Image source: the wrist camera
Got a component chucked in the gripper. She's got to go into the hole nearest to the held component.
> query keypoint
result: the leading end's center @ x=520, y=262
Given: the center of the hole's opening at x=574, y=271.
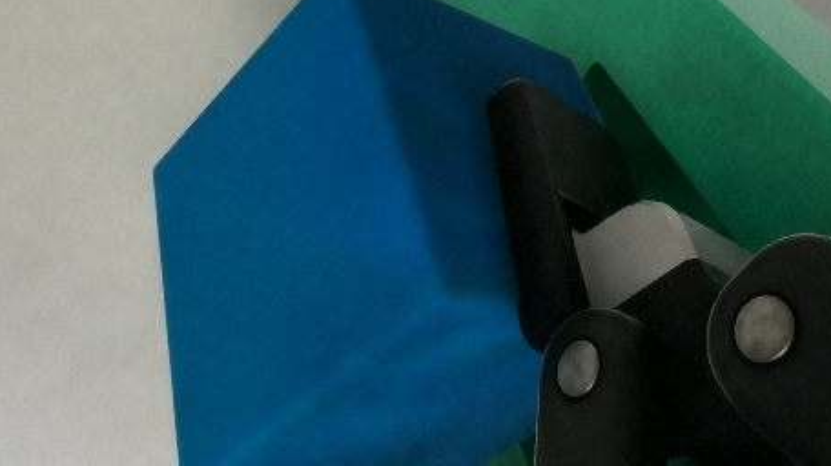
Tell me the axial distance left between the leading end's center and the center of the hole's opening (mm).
8.4
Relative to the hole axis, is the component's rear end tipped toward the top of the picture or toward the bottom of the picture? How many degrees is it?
1 deg down
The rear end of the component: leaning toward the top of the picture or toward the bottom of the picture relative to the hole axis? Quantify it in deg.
1 deg down
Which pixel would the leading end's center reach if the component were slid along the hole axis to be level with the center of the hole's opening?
x=560, y=270
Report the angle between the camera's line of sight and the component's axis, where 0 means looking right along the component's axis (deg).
41
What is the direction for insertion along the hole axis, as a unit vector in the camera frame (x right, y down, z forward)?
[0.83, 0.28, 0.48]
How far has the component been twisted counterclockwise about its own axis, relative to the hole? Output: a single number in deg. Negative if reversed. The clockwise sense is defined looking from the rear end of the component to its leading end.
-13
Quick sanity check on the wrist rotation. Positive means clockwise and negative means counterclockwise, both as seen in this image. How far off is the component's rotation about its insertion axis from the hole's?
13°
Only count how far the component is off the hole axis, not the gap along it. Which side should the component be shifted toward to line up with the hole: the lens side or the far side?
the lens side
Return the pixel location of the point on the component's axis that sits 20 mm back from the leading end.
x=431, y=246
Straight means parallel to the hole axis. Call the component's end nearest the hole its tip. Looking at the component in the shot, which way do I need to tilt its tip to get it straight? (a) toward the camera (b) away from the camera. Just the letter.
a
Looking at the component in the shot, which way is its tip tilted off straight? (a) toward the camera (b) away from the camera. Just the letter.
b
